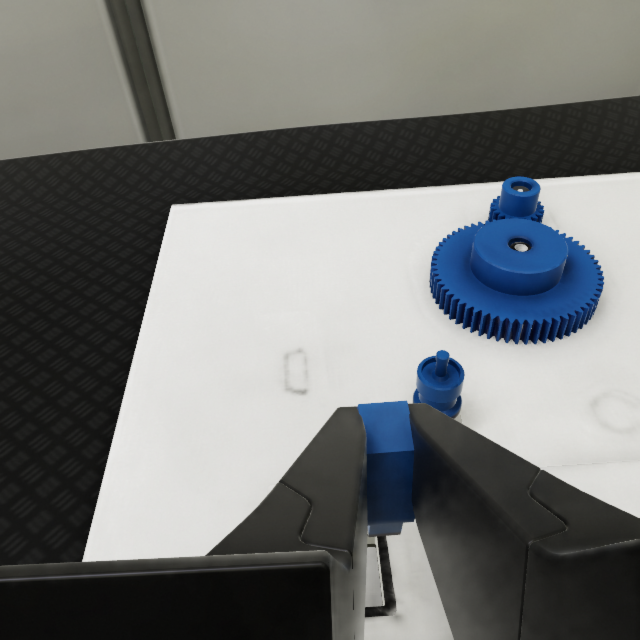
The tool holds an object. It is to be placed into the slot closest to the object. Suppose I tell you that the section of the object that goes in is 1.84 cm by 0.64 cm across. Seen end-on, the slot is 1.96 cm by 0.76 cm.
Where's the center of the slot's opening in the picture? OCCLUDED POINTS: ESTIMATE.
[365, 566]
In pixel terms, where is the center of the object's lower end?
[378, 491]
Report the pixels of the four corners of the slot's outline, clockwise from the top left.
[347, 529], [376, 527], [385, 605], [353, 608]
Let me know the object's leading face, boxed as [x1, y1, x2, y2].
[357, 449, 400, 537]
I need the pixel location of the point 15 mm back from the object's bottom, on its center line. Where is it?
[382, 457]
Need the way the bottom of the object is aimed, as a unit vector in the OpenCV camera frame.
[0.02, 0.64, 0.77]
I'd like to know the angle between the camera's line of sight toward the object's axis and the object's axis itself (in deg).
24
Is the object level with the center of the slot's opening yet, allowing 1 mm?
No
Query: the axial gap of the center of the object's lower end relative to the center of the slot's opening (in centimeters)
3.52
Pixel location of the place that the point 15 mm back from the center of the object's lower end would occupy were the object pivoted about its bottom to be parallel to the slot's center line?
[379, 449]
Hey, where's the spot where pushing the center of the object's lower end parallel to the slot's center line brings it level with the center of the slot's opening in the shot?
[376, 566]
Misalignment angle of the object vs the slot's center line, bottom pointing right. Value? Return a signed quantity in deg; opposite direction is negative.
-2
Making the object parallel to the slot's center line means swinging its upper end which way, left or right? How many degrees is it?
2° left
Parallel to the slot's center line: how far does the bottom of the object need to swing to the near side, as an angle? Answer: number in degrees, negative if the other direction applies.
7
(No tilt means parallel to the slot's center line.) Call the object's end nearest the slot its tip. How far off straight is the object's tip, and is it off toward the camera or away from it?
7°, away from the camera
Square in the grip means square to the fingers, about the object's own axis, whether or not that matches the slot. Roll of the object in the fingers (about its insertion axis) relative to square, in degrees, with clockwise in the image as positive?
-2°
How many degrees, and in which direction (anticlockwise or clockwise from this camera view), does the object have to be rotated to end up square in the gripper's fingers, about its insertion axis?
2°, clockwise
